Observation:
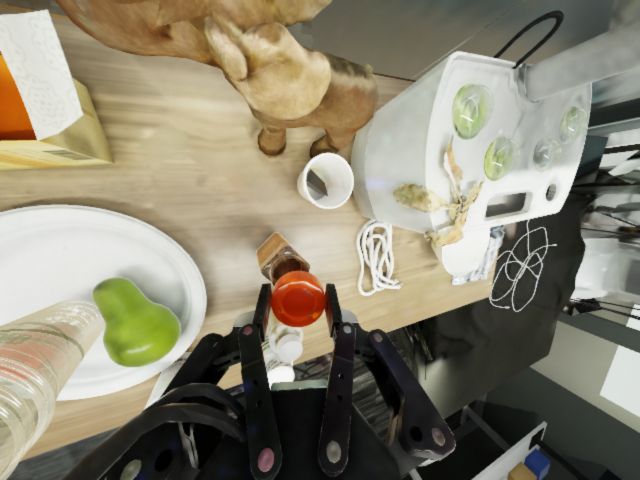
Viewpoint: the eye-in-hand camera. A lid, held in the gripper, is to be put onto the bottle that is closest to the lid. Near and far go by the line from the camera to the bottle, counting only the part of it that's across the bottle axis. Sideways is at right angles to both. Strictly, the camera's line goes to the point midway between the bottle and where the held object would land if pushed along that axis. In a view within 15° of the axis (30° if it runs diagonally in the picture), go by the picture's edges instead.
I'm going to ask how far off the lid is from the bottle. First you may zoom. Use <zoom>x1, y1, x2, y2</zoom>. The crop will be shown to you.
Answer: <zoom>240, 230, 340, 330</zoom>
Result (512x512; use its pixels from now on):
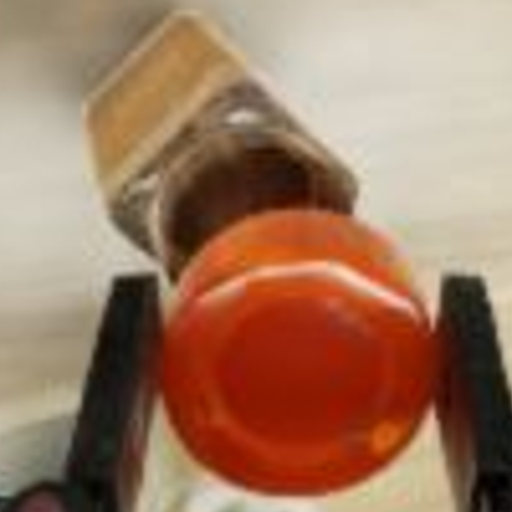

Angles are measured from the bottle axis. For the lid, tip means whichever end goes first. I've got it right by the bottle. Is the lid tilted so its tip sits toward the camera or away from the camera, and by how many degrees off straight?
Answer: Tip away from the camera, 6°

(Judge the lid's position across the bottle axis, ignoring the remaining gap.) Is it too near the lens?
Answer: No

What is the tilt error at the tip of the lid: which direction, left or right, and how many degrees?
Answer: Right, 12°

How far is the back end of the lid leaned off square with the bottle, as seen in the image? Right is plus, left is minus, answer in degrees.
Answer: -12°

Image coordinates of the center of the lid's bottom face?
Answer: [299, 330]

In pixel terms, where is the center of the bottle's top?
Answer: [262, 240]

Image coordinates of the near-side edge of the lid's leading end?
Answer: [242, 220]

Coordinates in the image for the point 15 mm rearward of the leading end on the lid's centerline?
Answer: [301, 377]

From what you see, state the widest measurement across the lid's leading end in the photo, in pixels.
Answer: 262 px

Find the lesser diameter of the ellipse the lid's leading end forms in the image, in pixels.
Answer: 238 px

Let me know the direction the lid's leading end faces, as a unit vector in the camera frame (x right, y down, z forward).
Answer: [-0.13, -0.21, 0.97]

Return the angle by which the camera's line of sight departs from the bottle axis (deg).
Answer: 26°

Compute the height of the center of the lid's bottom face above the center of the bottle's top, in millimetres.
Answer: 23.5 mm

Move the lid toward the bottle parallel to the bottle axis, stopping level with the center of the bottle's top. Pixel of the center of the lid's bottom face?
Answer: [269, 273]
